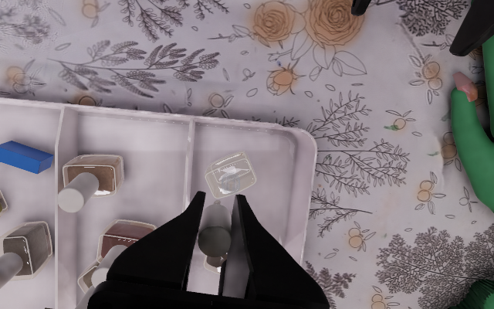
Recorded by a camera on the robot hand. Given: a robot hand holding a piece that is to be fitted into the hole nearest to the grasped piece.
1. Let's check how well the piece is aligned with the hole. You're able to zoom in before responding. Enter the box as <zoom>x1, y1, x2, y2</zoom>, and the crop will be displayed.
<zoom>160, 140, 260, 240</zoom>
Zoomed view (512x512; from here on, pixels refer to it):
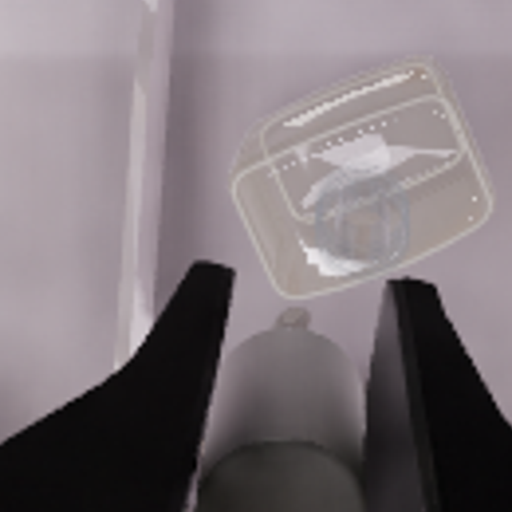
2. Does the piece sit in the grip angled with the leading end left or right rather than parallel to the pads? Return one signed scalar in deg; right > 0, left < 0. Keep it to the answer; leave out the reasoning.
0
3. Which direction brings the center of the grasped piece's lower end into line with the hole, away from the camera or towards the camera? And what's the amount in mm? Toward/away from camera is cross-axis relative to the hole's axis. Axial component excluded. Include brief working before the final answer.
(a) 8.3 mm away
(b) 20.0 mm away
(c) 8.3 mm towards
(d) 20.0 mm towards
Leading end at (291, 314), hole at (362, 237)
Gap along the axis ≈ 4.5 mm
Pushed straight in, it lands at (293, 302)
Its miss has a component of 67.6 px away from the camera
Scale that way ≈ 8.13 px/mm
Offset = 67.6 / 8.13 = 8.3 mm
Answer: c
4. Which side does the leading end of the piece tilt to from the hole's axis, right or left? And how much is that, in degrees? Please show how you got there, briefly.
Leading end at (291, 314)
50 mm back along its center line: (283, 487)
If it were straight, that would be at (274, 492)
The difference has a component of 9.1 px right
At about 10.97 px/mm, that's 9.1 / 10.97 = 0.8 mm
Its rear end leans asin(0.8 / 50) = 1° that way, so its leading end points left
Answer: left, 1 degree
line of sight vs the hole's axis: 17 degrees
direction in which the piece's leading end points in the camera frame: [-0.06, -0.20, 0.98]
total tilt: 1 degree
